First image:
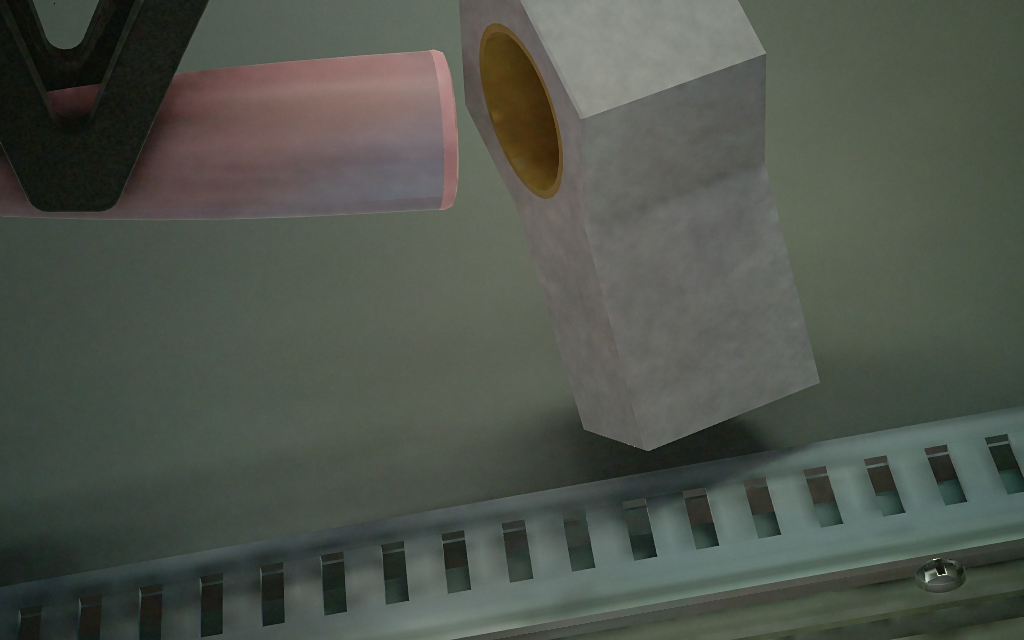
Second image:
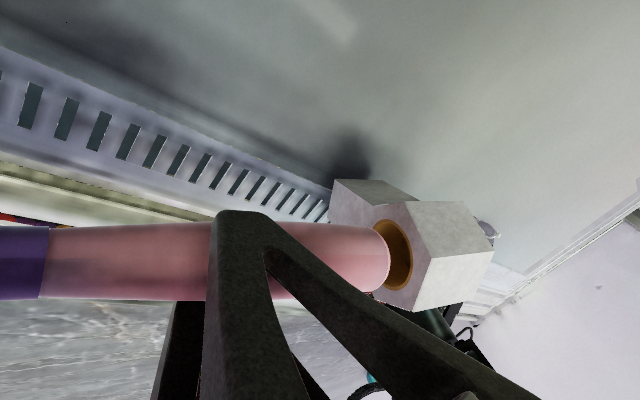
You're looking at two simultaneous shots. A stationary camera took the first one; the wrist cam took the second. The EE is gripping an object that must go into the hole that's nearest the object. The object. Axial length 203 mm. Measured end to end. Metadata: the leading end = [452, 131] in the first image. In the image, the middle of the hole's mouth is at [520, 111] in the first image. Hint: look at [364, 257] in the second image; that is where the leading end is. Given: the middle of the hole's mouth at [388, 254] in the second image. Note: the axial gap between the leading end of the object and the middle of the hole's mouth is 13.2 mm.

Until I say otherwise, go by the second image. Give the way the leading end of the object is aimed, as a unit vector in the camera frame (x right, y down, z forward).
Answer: [0.69, 0.08, 0.72]
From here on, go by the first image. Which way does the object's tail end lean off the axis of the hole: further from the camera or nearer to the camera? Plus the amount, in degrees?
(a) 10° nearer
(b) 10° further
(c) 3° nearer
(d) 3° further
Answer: b
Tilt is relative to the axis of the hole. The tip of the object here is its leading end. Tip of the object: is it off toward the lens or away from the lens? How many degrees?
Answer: Toward the lens, 10°
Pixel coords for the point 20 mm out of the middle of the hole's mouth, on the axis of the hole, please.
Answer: [419, 147]
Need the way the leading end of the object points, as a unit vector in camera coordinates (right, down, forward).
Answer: [0.98, -0.03, 0.17]
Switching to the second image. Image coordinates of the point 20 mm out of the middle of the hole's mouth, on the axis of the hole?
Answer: [350, 257]
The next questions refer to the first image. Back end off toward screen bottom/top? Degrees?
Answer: Toward screen top, 18°
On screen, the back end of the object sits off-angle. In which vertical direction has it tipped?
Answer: Up
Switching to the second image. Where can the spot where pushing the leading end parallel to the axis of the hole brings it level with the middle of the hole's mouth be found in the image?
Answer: [389, 254]
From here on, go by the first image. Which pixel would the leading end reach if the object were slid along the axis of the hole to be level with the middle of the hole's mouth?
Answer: [519, 108]
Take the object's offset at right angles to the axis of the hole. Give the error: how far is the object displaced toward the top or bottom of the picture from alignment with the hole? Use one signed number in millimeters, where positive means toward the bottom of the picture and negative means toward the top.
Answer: -0.6 mm
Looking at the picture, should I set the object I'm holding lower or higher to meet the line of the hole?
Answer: lower
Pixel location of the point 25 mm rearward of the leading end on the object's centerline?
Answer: [309, 134]
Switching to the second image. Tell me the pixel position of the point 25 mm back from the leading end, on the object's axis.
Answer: [326, 260]
